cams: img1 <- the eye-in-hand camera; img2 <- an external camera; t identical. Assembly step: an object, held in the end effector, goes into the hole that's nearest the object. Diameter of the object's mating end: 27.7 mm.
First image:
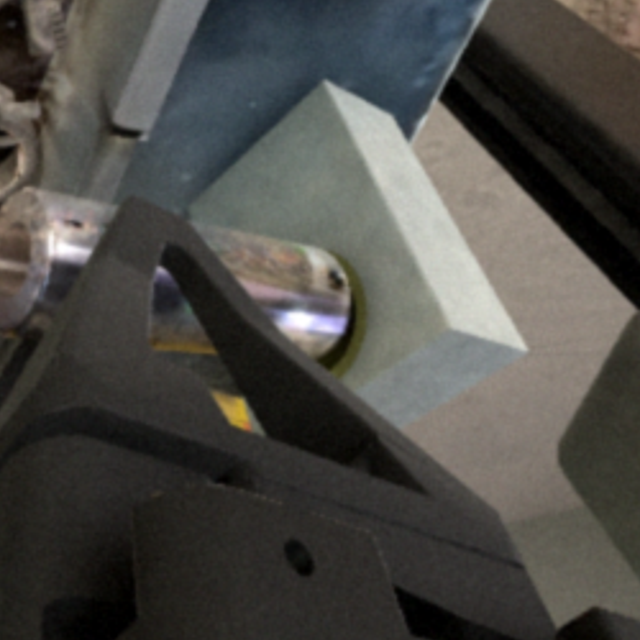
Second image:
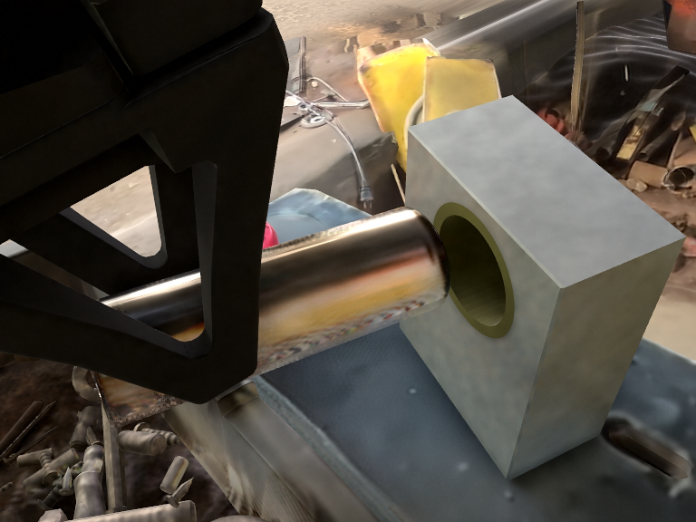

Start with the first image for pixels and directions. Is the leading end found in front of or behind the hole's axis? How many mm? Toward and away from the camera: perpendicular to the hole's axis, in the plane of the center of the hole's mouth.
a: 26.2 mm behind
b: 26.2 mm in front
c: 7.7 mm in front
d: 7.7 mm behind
c
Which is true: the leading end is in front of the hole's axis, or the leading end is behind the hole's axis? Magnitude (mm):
7.7 mm in front
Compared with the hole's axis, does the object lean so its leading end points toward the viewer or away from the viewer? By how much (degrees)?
1.0° away
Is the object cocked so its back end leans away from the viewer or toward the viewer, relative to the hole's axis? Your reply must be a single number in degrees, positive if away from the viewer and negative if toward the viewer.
-1.0
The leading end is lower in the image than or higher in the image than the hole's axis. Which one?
Higher
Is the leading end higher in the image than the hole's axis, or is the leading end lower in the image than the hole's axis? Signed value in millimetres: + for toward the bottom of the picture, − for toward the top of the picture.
-3.7
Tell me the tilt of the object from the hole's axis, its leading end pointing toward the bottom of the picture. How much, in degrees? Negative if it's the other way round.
-5.6
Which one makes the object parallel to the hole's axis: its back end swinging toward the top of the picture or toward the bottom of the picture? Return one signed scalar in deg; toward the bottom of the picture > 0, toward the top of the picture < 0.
-5.6
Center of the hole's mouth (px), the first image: (309, 318)
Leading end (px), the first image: (308, 302)
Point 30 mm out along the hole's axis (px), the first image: (225, 296)
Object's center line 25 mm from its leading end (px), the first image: (234, 293)
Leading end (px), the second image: (420, 256)
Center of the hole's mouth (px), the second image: (470, 270)
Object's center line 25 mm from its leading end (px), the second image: (334, 287)
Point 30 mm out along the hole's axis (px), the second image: (364, 312)
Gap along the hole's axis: 9.9 mm
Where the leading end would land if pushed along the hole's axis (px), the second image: (453, 244)
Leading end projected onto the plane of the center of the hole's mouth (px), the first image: (334, 310)
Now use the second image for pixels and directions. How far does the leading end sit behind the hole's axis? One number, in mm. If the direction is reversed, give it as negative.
3.3
